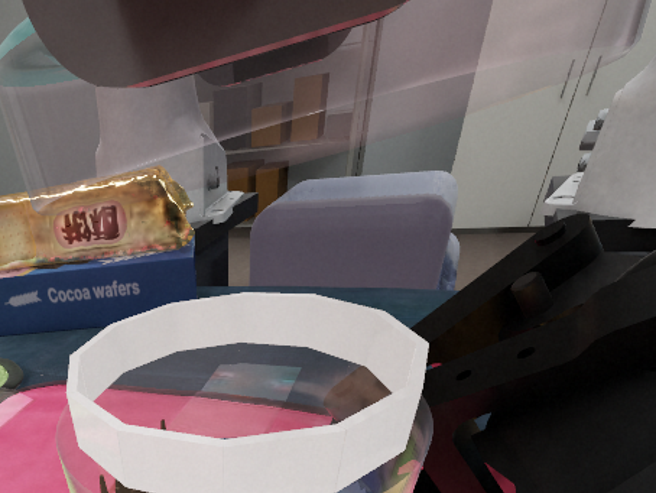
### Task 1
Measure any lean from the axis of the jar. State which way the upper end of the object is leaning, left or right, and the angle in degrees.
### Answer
Left, 7 degrees

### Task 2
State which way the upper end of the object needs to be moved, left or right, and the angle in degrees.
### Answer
Right, 7 degrees

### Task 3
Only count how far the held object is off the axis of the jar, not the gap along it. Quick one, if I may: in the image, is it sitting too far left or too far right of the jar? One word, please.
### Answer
right
